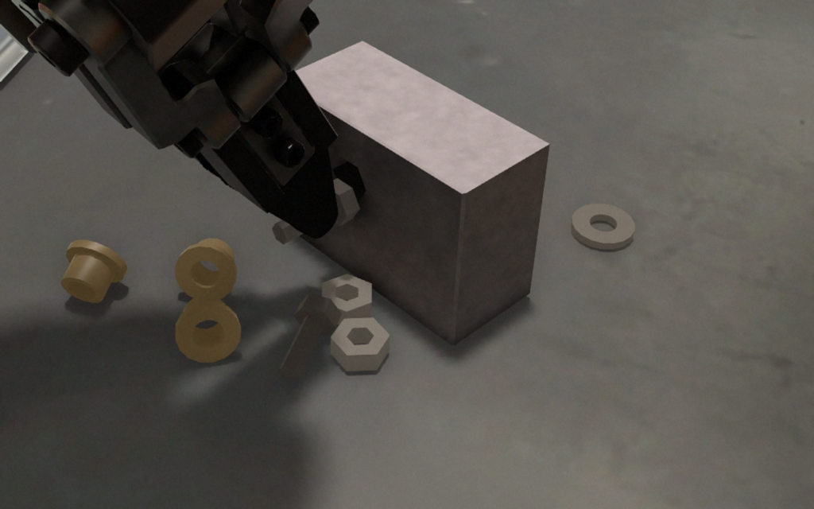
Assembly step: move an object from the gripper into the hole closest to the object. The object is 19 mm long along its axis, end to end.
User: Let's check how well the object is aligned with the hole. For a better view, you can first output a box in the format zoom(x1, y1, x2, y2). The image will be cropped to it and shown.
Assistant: zoom(240, 90, 390, 240)
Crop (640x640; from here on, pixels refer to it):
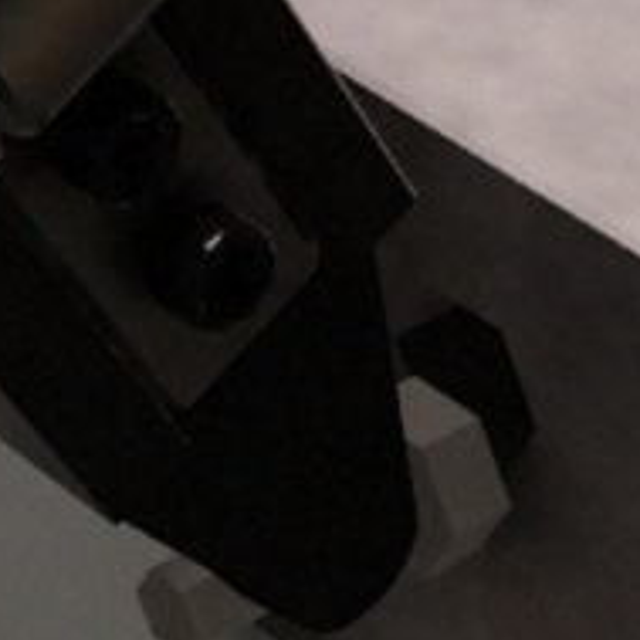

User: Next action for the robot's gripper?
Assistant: Shift the object 3 mm toward the top of the picture and 3 mm to the near side. Then push it straight in.
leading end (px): [447, 462]
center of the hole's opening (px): [465, 383]
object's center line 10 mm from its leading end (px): [302, 541]
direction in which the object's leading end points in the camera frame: [0.72, -0.43, 0.55]
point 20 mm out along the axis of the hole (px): [168, 541]
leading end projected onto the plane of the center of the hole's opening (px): [464, 453]
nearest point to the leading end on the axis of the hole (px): [447, 392]
